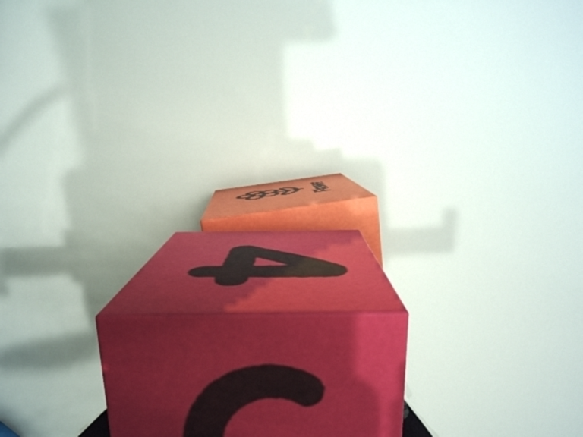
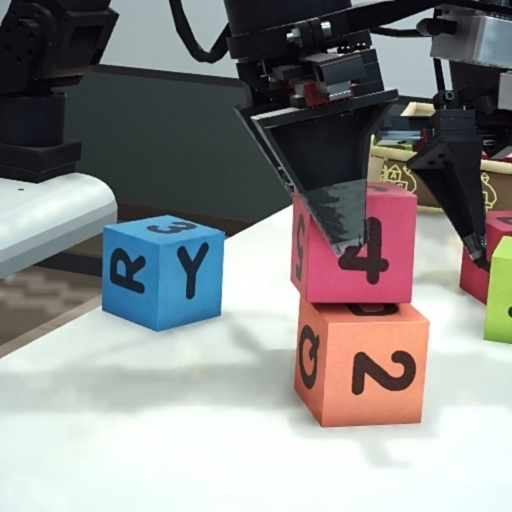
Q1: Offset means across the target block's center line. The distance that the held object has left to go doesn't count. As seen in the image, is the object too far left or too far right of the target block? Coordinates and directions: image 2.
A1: Too far left
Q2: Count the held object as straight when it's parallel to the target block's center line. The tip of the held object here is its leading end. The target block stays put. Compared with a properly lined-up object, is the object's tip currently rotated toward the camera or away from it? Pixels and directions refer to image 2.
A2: The tip is rotated 5° toward the camera.
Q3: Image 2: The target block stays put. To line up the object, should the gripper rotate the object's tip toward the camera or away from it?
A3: Rotate the tip 5° away from the camera.
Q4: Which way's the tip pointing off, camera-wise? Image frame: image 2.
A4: Toward the camera.
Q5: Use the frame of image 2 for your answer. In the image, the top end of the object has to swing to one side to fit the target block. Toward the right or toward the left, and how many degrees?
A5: Toward the right, 2°
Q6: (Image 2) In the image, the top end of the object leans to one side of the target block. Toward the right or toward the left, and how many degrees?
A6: Toward the left, 2°
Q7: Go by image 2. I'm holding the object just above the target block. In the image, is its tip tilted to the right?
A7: Yes
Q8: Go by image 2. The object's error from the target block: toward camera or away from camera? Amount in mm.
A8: Away from camera, 7.9 mm.
